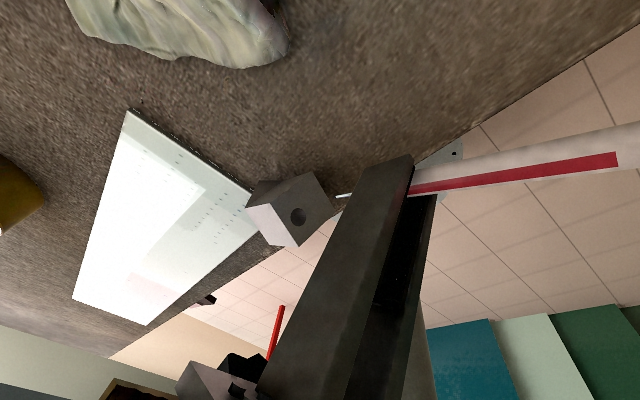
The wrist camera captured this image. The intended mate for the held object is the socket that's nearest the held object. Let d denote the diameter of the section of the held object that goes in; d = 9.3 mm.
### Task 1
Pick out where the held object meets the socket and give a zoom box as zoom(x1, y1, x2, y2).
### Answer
zoom(270, 160, 370, 260)
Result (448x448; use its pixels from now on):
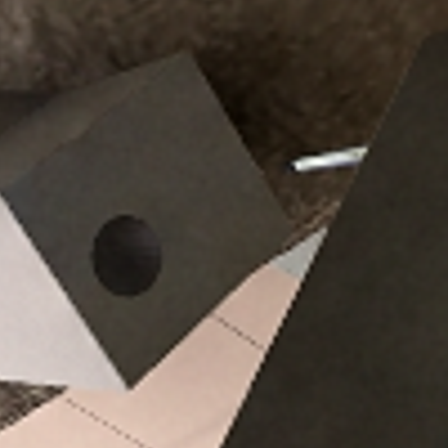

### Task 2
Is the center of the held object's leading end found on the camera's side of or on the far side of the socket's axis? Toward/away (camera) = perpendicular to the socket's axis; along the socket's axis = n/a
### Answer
far side

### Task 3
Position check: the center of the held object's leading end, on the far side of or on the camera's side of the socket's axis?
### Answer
far side
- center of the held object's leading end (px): [284, 167]
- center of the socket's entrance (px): [127, 256]
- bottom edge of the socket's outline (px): [132, 297]
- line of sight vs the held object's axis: 40°
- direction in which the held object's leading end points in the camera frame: [-0.59, 0.10, 0.80]
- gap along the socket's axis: 34.5 mm
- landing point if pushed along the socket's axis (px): [141, 192]
